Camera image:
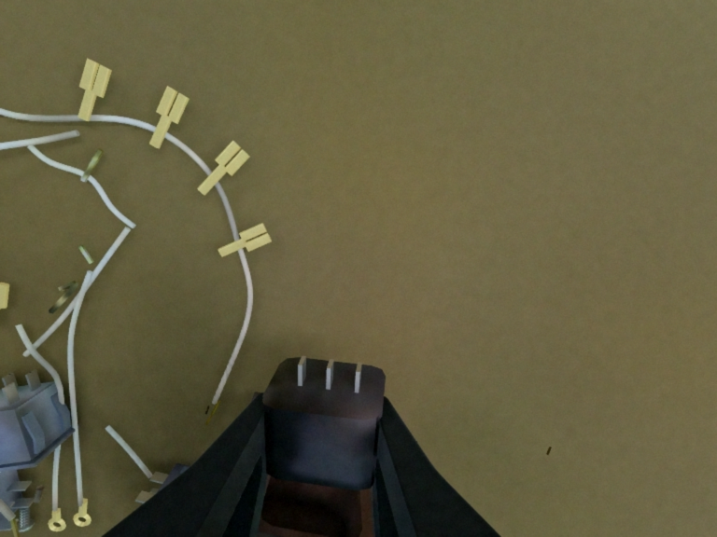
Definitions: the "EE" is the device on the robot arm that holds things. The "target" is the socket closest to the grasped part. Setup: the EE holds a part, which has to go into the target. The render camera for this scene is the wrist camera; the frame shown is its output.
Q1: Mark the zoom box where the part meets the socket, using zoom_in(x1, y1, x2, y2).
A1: zoom_in(100, 247, 390, 537)
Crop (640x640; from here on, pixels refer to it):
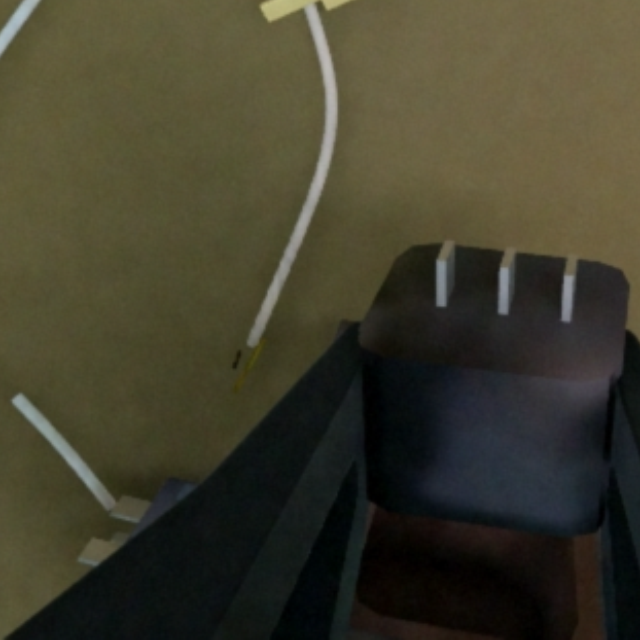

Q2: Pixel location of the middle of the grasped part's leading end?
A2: (496, 450)

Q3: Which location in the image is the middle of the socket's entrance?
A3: (471, 554)

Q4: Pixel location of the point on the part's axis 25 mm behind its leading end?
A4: (502, 276)

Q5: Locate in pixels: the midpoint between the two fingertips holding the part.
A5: (492, 363)

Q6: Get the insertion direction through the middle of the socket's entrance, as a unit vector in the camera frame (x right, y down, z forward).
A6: [-0.29, 0.92, 0.25]

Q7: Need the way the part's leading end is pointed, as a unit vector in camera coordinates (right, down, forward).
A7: [-0.05, 0.93, 0.35]

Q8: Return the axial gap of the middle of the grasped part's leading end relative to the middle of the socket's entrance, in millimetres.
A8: 27.3 mm

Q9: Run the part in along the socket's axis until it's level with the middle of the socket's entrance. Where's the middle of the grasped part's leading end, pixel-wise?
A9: (439, 621)

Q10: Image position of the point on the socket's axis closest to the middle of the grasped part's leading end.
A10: (524, 396)

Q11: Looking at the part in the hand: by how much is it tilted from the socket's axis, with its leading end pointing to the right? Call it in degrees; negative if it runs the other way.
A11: 13

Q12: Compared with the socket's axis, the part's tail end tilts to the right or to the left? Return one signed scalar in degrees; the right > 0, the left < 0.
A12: -13

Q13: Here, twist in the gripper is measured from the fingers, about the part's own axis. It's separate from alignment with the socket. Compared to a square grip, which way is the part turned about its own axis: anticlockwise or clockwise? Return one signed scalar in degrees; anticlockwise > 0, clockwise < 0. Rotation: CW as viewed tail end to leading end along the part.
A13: -9

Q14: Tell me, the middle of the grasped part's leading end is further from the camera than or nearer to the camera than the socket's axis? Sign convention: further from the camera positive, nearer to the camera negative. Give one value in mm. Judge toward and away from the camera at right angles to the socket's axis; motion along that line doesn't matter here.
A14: -11.5

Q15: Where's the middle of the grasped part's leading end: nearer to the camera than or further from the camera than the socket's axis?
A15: Nearer

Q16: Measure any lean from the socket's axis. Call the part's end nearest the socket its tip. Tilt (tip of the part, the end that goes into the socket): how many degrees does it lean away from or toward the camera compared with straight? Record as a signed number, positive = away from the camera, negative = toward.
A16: 8°

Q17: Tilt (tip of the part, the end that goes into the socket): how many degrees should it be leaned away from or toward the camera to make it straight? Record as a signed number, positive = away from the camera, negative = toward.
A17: -8°

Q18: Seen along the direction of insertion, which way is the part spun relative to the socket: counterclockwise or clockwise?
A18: It's spun clockwise.

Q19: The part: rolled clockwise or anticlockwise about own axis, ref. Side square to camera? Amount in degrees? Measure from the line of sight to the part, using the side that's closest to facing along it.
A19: Clockwise, 10°
